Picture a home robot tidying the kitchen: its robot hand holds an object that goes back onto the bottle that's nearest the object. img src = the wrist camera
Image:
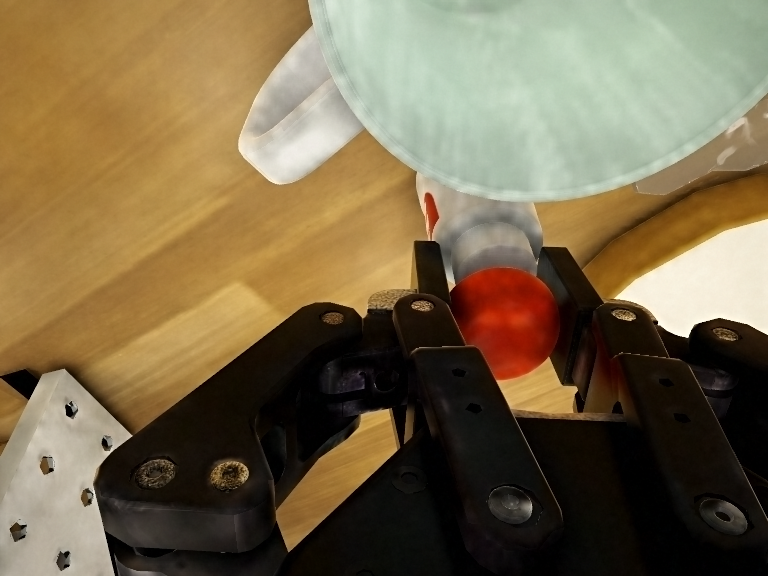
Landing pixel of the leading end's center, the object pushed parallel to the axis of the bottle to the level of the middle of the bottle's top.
(489, 287)

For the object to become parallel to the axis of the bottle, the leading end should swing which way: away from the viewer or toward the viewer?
Toward

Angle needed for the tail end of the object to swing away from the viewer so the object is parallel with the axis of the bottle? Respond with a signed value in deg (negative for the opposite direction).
15

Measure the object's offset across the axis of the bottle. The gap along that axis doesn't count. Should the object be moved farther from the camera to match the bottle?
No

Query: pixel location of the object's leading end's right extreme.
(555, 303)

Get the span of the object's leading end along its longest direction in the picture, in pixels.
118 px

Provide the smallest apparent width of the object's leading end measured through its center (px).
100 px

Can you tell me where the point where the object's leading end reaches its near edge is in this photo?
(482, 268)

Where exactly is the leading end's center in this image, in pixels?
(497, 318)

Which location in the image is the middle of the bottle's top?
(496, 277)

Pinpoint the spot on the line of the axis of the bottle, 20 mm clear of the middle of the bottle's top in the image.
(511, 332)

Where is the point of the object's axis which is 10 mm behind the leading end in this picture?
(503, 339)

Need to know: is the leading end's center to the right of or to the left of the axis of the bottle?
Left

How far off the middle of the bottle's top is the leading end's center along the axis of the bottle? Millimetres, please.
12 mm

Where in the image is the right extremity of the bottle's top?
(538, 266)

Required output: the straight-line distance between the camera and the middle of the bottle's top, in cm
16.0 cm

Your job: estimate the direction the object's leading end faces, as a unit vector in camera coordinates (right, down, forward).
[0.01, -0.45, 0.89]
